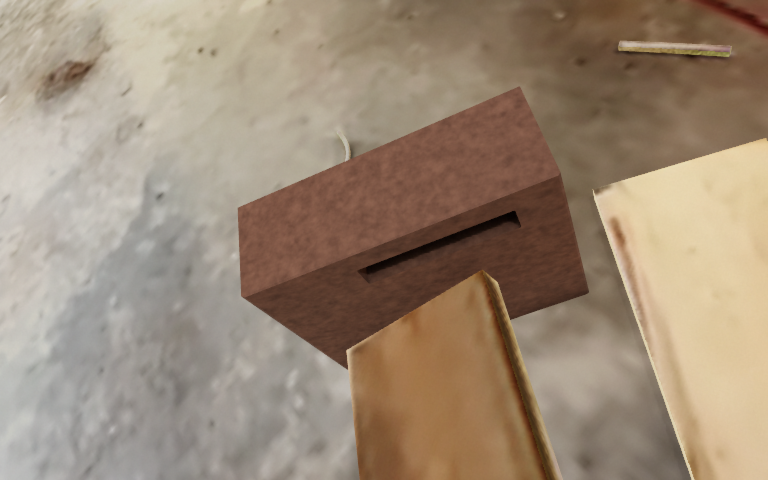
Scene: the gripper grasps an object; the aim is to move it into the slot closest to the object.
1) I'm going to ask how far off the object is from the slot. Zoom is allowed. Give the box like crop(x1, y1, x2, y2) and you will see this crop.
crop(180, 110, 550, 480)
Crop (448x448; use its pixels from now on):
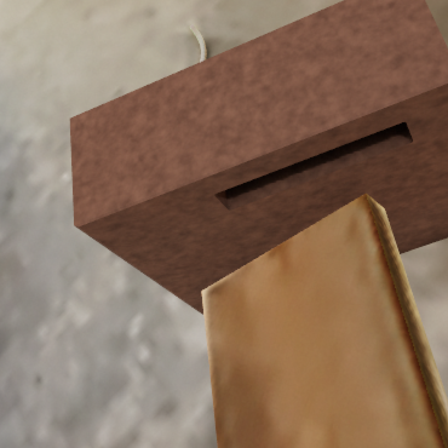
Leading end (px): (288,250)
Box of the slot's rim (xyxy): [213, 121, 413, 210]
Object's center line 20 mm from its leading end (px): (305,330)
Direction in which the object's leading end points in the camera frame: [-0.12, -0.69, 0.71]
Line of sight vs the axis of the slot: 57.7°
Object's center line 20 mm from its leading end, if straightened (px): (309,338)
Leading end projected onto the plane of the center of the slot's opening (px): (272,182)
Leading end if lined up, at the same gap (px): (331,235)
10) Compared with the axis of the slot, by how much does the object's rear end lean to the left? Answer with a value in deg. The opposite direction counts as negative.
1.0
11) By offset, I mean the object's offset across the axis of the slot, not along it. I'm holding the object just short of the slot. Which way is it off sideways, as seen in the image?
Left.
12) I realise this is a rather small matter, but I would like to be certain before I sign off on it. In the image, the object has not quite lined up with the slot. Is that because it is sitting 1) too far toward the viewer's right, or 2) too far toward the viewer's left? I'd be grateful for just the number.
2
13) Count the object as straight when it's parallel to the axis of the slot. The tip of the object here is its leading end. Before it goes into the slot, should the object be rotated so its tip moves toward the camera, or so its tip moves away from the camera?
It should be rotated so its tip moves toward the camera.
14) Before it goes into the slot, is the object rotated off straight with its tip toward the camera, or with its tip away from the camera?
It's rotated with its tip away from the camera.
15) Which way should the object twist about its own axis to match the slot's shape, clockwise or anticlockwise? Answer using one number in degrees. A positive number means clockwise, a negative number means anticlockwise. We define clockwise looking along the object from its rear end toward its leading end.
16.2
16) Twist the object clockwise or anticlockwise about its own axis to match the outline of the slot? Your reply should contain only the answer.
Clockwise
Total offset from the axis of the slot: 10 mm
